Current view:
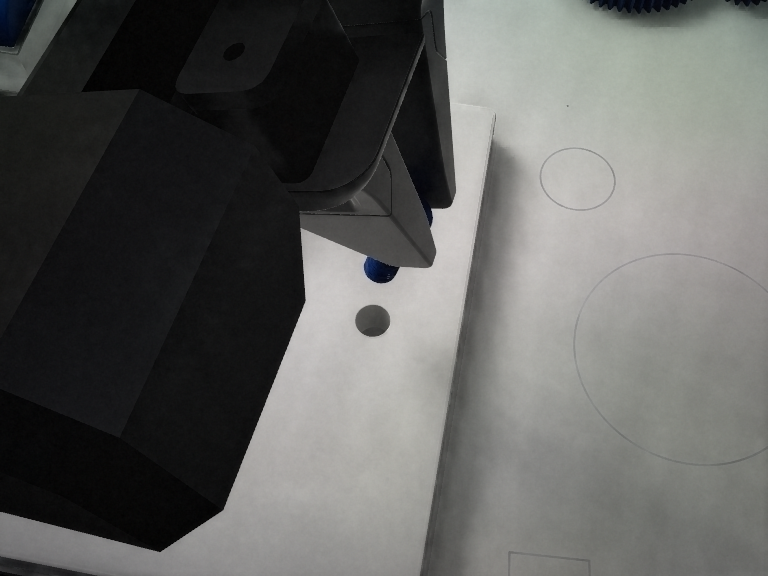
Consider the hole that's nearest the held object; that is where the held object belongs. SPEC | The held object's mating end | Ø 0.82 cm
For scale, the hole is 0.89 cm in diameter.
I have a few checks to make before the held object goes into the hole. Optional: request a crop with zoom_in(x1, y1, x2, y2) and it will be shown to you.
zoom_in(320, 250, 440, 370)
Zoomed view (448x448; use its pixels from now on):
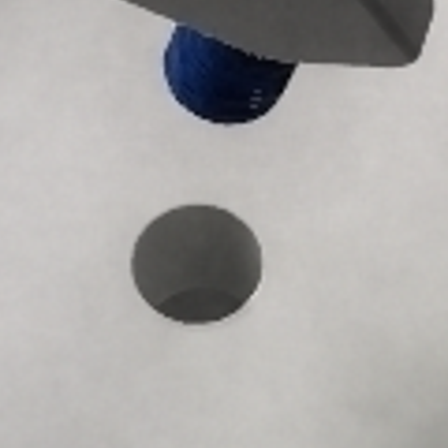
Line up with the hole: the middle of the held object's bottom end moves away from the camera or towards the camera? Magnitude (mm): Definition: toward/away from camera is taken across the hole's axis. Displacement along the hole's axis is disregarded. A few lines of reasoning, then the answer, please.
Lower end at x=224, y=70, hole at x=197, y=263
Gap along the axis ≈ 20.1 mm
Pushed straight in, it lands at x=229, y=204
Its miss has a component of 57.2 px away from the camera
Scale that way ≈ 12.81 px/mm
Offset = 57.2 / 12.81 = 4.5 mm
Answer: towards, 4.5 mm
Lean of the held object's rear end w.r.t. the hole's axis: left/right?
right
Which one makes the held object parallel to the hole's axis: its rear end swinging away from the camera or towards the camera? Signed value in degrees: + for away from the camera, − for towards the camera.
3
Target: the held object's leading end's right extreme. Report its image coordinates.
x=286, y=73
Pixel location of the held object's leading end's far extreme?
x=222, y=13
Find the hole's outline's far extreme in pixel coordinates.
x=194, y=205
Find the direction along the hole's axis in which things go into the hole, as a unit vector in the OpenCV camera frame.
[0.01, 0.45, 0.89]
